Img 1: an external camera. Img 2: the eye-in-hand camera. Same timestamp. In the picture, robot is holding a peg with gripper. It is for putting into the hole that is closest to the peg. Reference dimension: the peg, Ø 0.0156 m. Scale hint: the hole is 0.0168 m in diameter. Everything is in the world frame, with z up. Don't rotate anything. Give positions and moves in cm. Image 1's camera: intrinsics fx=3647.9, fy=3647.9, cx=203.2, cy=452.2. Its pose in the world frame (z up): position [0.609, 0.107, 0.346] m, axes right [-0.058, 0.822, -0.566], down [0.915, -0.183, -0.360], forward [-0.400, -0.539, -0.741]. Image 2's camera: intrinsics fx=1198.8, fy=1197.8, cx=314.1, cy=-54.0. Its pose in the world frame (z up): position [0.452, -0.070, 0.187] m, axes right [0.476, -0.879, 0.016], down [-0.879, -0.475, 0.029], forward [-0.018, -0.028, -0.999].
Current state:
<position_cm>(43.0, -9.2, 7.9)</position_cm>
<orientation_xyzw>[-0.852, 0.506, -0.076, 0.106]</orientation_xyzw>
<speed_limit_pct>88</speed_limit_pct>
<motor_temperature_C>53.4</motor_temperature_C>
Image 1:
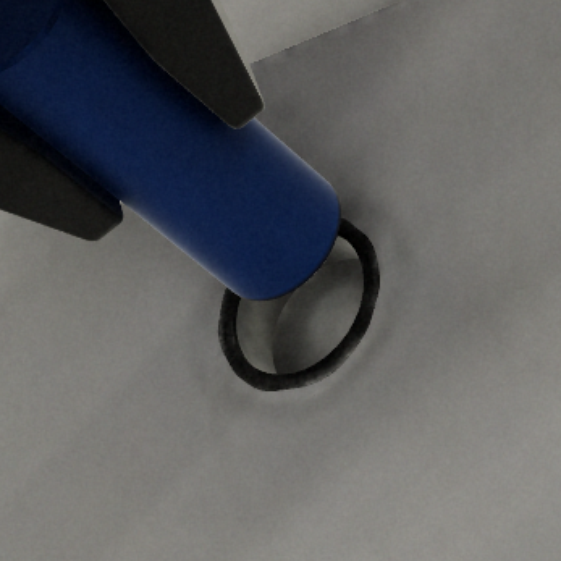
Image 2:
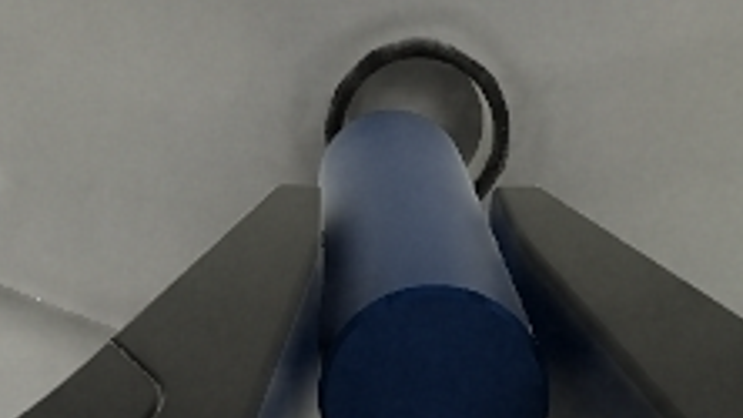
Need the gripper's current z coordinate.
7.9
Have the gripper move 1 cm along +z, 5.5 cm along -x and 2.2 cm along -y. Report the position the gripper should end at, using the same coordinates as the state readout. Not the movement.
(37.5, -11.4, 8.9)
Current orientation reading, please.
[-0.852, 0.506, -0.076, 0.106]
